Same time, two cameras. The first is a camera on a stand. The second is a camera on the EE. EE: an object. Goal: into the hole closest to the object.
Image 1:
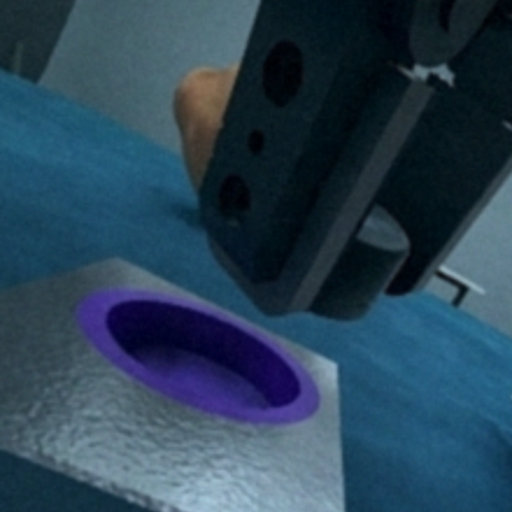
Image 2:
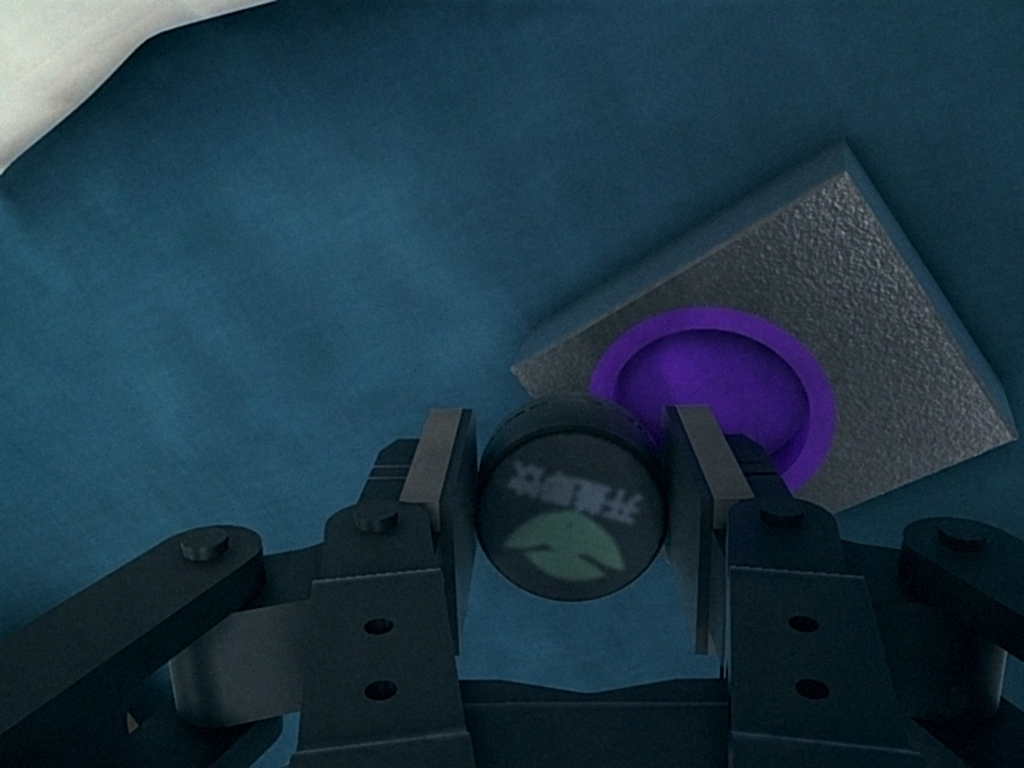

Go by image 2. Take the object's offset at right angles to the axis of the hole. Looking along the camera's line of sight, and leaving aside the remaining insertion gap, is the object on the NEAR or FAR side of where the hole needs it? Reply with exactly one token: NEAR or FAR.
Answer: FAR
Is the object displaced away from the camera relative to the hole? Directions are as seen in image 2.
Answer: Yes
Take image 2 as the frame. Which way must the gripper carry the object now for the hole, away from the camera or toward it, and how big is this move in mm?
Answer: Toward the camera, 7.5 mm.
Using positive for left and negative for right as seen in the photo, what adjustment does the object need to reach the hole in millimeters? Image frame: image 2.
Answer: -19.5 mm
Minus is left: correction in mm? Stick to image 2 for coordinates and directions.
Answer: 19.5 mm
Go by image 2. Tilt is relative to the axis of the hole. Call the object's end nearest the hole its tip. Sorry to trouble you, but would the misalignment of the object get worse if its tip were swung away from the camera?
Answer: Yes
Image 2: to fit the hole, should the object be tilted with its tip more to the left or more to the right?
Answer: right
